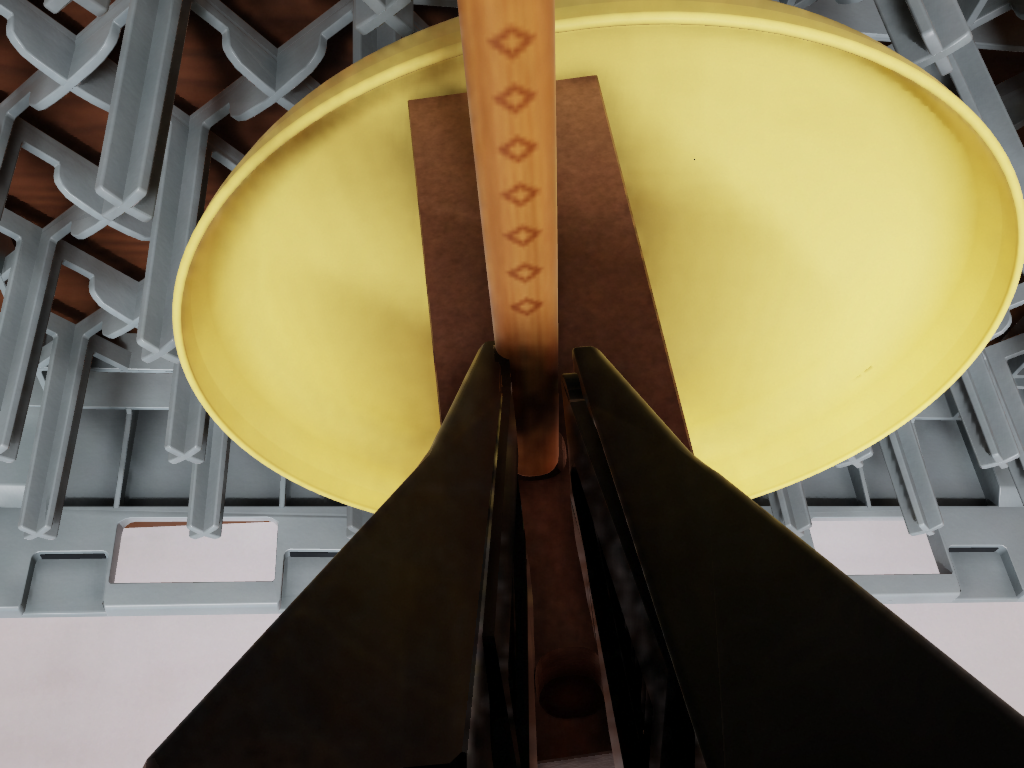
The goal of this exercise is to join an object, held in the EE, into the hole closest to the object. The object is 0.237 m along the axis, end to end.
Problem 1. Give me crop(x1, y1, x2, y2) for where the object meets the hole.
crop(430, 330, 650, 550)
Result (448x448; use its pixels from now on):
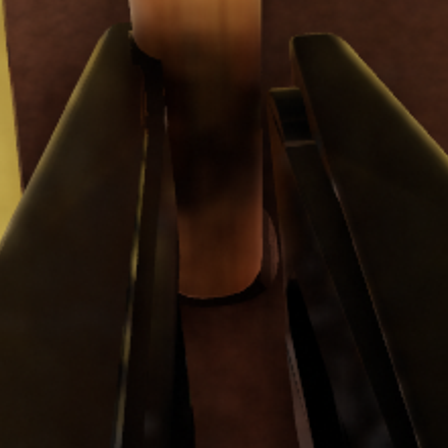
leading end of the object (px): (210,259)
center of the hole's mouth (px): (213,249)
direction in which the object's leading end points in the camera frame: [0.05, 0.54, 0.84]
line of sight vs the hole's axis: 29°
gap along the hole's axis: 3.1 mm
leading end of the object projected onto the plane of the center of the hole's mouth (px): (212,280)
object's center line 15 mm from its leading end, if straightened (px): (199,145)

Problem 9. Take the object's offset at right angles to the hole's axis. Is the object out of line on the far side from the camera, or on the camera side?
On the camera side, 2.5 mm.

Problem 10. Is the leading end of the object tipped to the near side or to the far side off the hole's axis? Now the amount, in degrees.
0°

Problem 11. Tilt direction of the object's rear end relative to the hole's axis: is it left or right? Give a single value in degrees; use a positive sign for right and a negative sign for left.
1

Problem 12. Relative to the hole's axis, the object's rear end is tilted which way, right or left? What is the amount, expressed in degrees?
1° right
